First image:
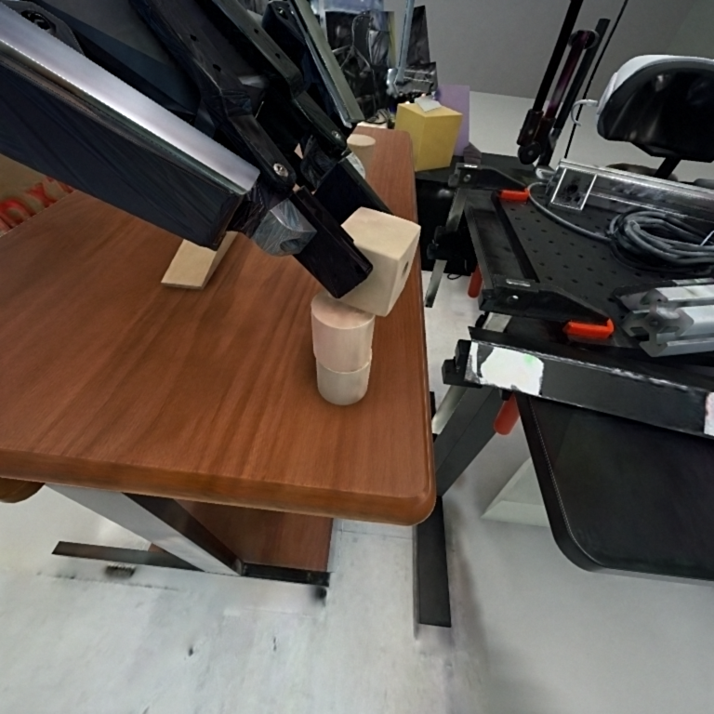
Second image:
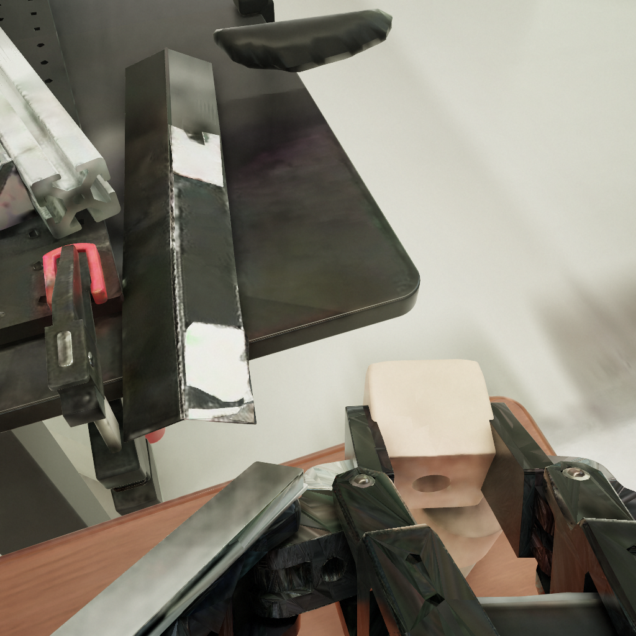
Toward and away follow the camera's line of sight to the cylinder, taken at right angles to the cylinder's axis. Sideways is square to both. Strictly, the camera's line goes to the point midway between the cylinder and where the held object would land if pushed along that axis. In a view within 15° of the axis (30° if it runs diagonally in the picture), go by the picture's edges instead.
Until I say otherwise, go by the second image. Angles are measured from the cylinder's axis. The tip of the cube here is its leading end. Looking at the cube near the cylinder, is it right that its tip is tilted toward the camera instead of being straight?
Yes
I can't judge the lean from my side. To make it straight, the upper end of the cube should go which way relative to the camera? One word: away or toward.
toward
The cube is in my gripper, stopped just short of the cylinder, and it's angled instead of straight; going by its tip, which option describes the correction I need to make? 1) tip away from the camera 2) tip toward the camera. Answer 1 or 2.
1
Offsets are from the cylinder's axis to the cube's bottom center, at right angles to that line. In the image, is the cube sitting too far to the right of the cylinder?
No
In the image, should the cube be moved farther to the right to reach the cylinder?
Yes
